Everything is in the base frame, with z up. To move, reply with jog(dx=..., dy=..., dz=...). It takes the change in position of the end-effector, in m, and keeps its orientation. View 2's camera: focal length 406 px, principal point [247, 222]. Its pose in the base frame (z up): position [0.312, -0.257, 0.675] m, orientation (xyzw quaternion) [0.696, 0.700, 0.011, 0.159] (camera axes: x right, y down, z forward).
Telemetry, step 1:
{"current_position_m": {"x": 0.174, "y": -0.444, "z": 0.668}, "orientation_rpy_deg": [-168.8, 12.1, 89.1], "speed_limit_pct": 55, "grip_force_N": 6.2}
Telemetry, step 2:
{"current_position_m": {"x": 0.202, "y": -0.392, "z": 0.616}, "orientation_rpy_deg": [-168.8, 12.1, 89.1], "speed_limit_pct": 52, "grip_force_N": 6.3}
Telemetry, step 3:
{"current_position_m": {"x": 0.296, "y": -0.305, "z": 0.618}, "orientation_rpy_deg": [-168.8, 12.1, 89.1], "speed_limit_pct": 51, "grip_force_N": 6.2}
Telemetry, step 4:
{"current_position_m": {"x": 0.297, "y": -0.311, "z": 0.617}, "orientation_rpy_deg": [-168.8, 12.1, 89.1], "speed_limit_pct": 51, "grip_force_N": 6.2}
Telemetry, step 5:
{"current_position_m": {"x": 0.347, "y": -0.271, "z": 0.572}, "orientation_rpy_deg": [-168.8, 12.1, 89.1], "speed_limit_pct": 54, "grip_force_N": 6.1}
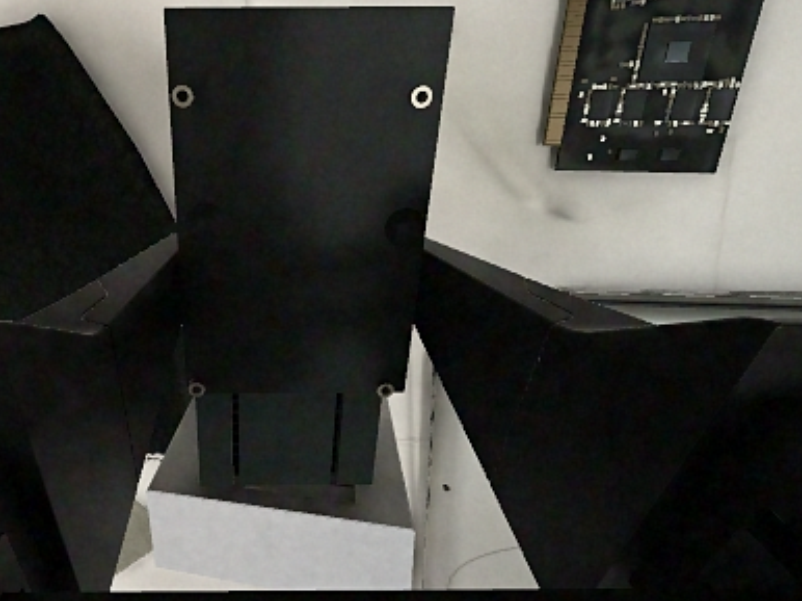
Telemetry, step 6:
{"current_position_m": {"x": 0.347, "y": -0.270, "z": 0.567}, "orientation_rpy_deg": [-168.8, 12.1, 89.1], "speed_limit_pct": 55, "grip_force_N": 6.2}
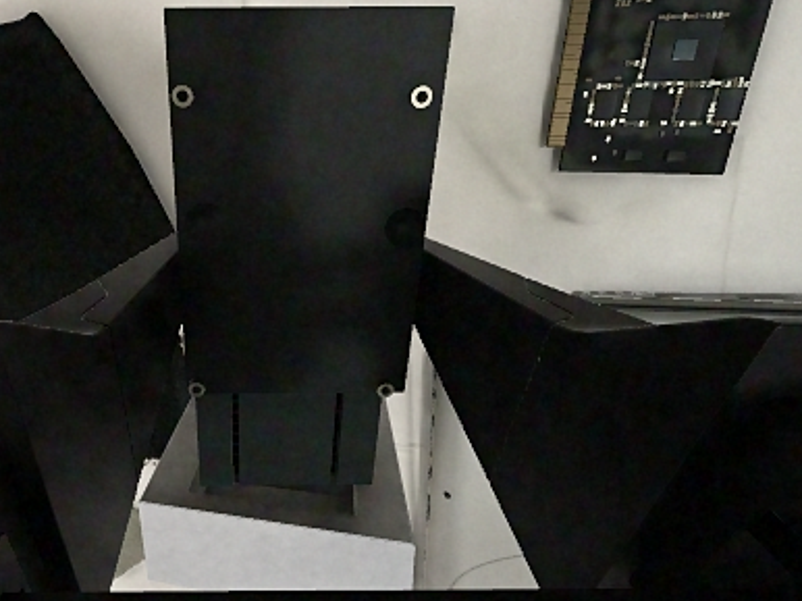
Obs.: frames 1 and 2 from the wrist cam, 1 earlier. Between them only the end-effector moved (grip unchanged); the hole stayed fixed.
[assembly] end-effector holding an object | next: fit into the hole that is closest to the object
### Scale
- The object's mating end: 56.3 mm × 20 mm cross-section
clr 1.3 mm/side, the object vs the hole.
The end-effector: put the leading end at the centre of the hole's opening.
jog(dx=0.013, dy=-0.004, dz=-0.004)

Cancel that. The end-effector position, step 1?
{"x": 0.174, "y": -0.444, "z": 0.668}

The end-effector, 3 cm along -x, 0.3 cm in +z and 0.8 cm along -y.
jog(dx=-0.030, dy=-0.008, dz=0.003)
